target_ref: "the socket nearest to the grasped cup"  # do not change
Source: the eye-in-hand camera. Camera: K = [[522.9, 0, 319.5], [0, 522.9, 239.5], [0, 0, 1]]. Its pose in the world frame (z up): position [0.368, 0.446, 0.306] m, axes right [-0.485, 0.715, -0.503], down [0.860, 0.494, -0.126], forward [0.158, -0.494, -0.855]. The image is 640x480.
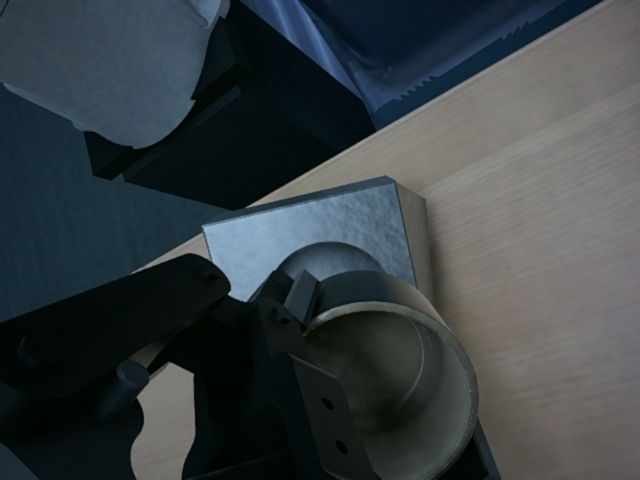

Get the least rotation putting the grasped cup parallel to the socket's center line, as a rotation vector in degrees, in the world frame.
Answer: [0, 0, 0]
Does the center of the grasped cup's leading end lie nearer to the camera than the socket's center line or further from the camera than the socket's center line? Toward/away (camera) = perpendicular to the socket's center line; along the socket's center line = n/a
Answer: nearer
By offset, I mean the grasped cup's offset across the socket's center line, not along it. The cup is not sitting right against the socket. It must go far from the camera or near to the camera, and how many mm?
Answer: Far from the camera, by 2.0 mm.
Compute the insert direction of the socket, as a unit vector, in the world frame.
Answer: [0.00, -0.57, -0.82]
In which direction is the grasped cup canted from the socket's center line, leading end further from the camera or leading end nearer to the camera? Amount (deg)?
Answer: 0 degrees
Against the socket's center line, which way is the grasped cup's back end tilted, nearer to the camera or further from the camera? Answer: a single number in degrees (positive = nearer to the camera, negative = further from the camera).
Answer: 0
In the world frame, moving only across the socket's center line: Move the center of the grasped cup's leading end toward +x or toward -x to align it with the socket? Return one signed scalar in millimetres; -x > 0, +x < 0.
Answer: -7.6
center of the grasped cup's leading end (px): (361, 349)
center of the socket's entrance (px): (330, 305)
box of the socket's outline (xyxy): [265, 241, 394, 365]
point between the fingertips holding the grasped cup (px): (367, 363)
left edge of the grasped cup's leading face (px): (280, 357)
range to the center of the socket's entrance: 23.6 cm
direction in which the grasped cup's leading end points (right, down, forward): [0.01, -0.17, 0.98]
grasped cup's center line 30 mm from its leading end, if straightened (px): (369, 390)
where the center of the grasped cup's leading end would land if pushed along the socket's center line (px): (352, 298)
